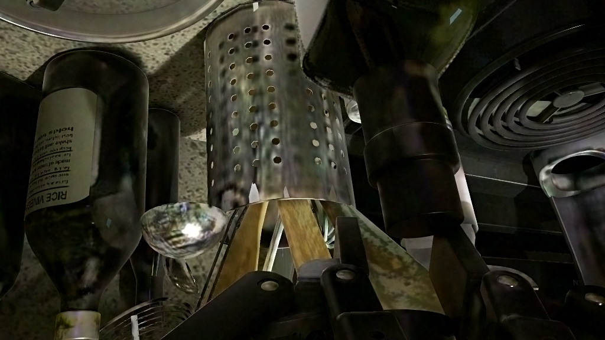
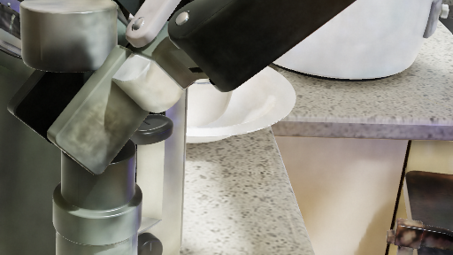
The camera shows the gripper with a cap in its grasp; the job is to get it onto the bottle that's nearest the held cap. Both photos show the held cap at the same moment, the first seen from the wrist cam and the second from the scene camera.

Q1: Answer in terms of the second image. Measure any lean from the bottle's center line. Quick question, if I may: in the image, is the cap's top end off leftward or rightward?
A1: It is off 2° leftward.
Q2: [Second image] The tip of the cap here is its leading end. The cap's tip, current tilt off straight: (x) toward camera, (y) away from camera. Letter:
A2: x
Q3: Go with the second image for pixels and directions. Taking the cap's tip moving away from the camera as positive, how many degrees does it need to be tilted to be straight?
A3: 8°
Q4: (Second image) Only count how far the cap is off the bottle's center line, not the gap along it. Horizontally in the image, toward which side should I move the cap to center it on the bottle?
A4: The right.
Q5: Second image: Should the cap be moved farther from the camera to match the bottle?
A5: No
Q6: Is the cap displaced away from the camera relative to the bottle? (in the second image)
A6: Yes
